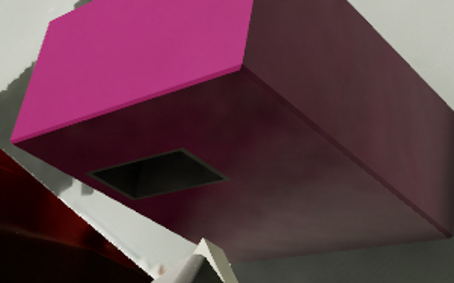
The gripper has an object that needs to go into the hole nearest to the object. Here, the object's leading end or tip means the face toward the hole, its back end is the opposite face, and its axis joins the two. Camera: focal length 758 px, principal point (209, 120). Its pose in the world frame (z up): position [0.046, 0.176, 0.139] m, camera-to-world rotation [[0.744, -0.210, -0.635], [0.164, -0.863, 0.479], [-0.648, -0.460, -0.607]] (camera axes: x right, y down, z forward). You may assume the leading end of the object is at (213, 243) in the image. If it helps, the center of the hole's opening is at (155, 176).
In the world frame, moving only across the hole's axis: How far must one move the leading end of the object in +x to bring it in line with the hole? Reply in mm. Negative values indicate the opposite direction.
-13.4

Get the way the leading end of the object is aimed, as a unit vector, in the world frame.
[0.04, 0.99, 0.11]

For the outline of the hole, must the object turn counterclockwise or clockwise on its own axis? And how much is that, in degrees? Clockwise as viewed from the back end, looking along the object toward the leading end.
17.2° counterclockwise

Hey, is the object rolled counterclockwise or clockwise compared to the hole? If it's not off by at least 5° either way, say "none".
clockwise

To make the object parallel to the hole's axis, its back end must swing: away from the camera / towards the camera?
towards

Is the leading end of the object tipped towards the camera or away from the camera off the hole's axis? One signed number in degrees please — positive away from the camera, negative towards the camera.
-6.1

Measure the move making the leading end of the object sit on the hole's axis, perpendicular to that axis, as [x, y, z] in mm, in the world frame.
[-13.4, 0.0, 6.1]

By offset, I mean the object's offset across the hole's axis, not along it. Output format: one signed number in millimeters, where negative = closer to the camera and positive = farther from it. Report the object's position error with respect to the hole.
-5.6

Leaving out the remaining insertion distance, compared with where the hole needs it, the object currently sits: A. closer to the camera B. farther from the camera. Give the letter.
A

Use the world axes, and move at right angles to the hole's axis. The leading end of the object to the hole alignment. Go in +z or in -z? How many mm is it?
6.1 mm +z

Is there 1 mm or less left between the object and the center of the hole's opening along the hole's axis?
no

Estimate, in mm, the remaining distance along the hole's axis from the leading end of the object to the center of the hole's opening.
13.7 mm

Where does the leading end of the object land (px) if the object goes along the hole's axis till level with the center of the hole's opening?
(224, 178)
